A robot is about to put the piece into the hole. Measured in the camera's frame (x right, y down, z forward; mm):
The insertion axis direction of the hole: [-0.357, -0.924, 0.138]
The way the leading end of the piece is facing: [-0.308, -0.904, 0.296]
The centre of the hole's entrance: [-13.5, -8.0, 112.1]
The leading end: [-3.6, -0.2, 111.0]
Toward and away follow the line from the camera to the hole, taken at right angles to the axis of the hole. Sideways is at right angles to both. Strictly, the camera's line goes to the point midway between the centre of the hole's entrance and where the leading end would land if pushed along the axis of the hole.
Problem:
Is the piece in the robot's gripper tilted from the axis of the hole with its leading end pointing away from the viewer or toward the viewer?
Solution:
away

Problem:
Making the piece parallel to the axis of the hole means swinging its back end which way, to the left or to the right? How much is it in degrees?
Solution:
right, 3°

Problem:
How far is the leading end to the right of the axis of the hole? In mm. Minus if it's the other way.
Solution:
+6.5
